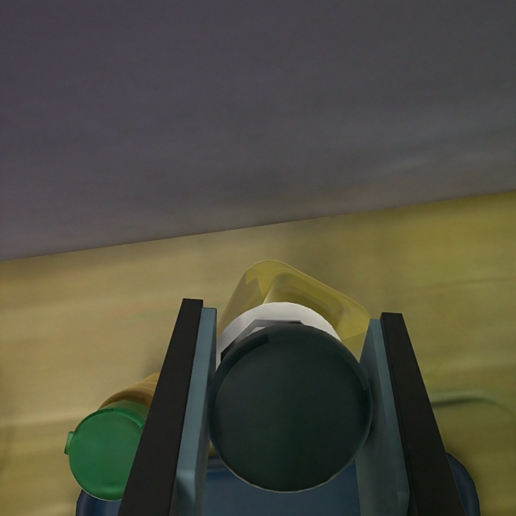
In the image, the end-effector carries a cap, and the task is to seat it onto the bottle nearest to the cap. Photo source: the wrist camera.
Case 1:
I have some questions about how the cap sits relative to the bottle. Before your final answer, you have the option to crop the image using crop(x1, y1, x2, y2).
crop(140, 216, 440, 516)
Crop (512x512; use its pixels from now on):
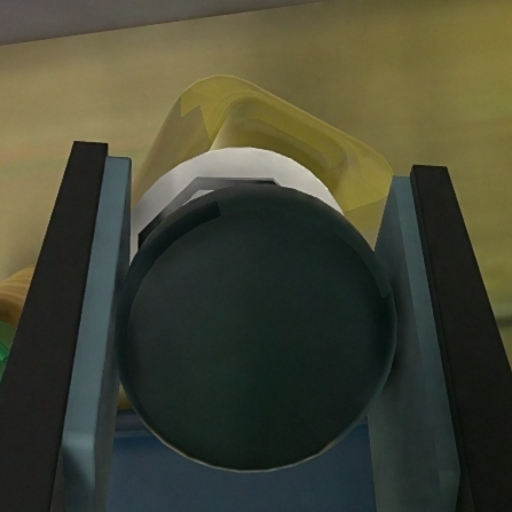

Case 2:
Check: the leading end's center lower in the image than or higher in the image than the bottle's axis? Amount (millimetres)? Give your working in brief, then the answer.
Leading end at [251, 316], bottle at [232, 275]
Gap along the axis ≈ 11.6 mm
Pushed straight on, it lands at [255, 299]
Its miss has a component of 23.1 px toward the bottom of the picture
Scale that way ≈ 7.72 px/mm
Offset = 23.1 / 7.72 = 3.0 mm
So: 3.0 mm lower

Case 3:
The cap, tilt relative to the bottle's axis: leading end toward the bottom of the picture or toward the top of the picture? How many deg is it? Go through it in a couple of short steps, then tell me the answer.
Leading end at [251, 316]
10 mm back along its center line: [256, 341]
If it were straight, that would be at [248, 334]
The difference has a component of 7.2 px toward the bottom of the picture
At about 9.28 px/mm, that's 7.2 / 9.28 = 0.8 mm
Its rear end leans asin(0.8 / 10) = 5° that way, so its leading end points toward the top of the picture
So: 5 degrees up

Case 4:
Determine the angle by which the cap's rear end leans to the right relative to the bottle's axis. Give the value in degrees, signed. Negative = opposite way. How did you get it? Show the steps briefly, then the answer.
Leading end at [251, 316]
10 mm back along its center line: [256, 341]
If it were straight, that would be at [248, 334]
The difference has a component of 8.2 px to the right
At about 9.18 px/mm, that's 8.2 / 9.18 = 0.9 mm
Its rear end leans asin(0.9 / 10) = 5° that way, so its leading end points to the left
So: +5

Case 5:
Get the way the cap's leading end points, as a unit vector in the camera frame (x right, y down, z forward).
[0.00, -0.03, 1.00]

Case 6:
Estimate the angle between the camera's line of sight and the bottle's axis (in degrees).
9

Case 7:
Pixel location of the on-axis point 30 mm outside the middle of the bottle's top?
[216, 321]
